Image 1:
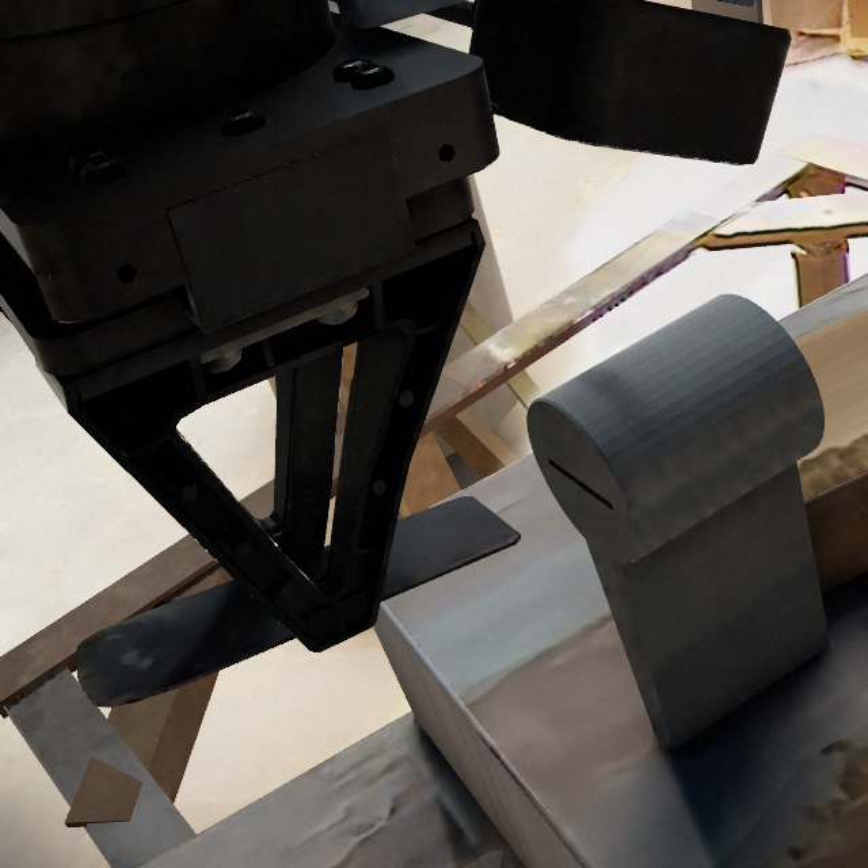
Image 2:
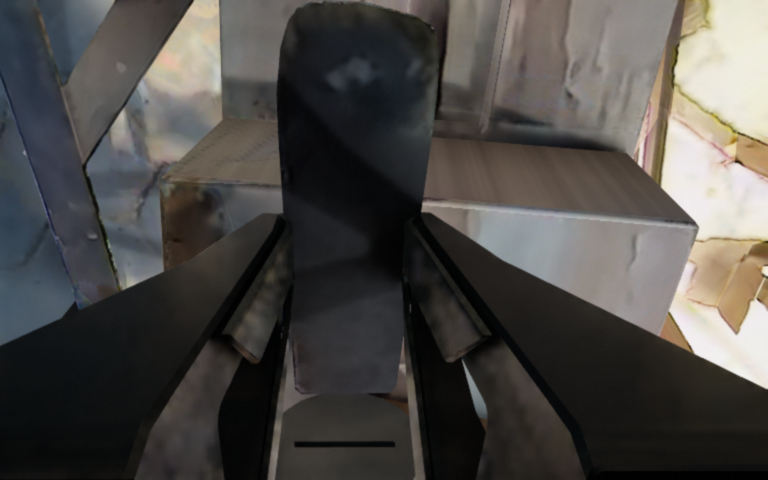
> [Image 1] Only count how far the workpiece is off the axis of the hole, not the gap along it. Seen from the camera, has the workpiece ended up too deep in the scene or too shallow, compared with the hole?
Too shallow
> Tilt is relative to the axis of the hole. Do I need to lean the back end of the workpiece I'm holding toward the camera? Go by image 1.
No.
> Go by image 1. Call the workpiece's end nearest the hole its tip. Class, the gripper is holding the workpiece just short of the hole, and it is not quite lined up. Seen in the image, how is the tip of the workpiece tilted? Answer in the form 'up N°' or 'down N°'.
down 8°
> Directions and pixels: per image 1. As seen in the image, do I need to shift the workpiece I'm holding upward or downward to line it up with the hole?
downward
